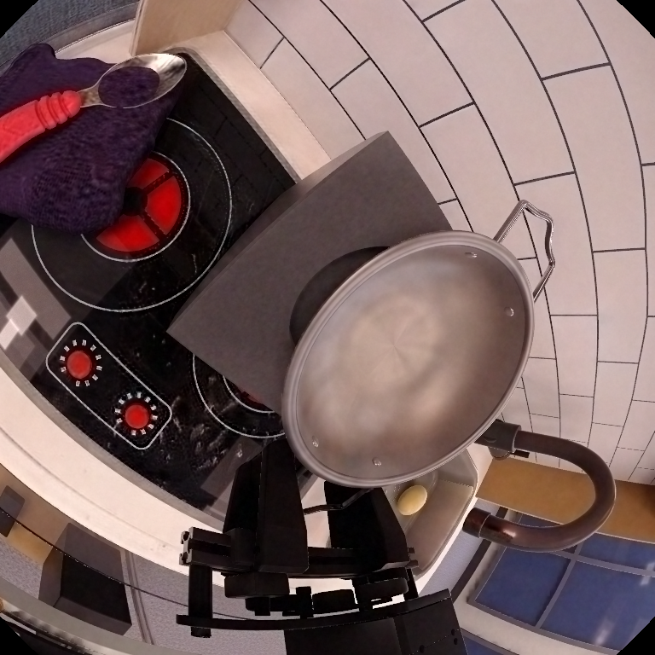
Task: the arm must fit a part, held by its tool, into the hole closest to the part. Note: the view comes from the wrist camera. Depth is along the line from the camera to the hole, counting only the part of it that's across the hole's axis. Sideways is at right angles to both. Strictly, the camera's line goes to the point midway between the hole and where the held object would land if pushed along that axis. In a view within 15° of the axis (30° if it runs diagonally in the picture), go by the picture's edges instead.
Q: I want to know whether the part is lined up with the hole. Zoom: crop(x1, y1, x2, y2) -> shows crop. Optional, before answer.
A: crop(180, 180, 530, 530)
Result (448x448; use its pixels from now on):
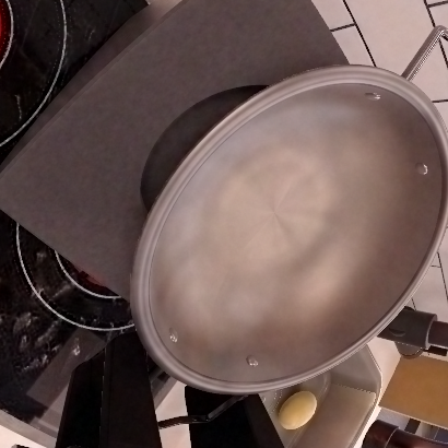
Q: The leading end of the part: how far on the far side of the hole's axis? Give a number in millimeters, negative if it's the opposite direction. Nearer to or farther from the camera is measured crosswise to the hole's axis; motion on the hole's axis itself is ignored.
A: -1
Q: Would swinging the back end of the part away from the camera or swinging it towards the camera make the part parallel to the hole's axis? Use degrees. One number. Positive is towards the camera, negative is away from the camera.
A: -1
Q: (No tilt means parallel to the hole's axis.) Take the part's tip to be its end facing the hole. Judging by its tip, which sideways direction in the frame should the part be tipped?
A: Right
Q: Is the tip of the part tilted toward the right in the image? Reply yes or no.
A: no
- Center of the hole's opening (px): (251, 192)
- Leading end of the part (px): (273, 211)
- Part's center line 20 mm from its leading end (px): (306, 244)
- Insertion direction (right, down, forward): [-0.13, -0.52, 0.84]
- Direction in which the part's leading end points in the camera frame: [-0.28, -0.40, 0.87]
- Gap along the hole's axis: 16 mm
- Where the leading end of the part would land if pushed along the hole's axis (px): (259, 184)
